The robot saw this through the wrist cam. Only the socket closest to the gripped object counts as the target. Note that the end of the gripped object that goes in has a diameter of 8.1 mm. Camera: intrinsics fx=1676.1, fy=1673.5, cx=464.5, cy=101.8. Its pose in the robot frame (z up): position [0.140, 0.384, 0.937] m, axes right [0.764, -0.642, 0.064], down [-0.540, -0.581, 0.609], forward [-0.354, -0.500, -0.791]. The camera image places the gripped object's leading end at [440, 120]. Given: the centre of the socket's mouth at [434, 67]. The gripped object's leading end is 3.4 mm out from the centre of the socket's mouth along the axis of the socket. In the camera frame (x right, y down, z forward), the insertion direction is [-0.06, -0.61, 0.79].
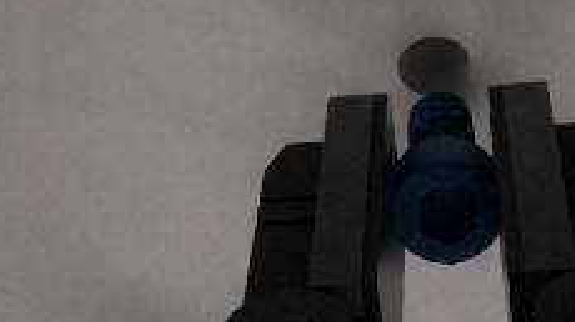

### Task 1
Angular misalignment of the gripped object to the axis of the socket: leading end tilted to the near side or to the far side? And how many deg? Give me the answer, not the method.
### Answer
Far side, 17 degrees

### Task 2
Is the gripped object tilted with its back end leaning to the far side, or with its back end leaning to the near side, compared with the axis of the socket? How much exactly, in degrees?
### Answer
Near side, 17 degrees

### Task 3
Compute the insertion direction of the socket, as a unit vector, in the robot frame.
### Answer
[0.00, 0.00, -1.00]

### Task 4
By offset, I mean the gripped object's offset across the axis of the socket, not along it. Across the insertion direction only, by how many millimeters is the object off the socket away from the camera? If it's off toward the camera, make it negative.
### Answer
+5.8 mm

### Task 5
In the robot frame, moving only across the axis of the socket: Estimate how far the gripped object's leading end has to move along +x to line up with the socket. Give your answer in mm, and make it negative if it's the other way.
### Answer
3.4

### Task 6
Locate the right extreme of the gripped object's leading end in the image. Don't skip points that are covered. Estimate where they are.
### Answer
[472, 117]

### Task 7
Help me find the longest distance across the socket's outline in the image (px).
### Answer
71 px

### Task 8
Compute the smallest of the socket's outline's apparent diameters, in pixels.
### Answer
57 px

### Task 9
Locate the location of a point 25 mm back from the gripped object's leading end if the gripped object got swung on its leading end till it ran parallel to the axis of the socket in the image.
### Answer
[451, 255]

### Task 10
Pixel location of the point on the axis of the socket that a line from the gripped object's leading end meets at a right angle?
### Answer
[436, 83]

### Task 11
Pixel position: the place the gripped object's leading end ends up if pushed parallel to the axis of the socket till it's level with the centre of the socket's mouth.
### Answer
[438, 103]

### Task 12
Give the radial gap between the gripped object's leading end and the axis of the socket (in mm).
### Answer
5.8 mm
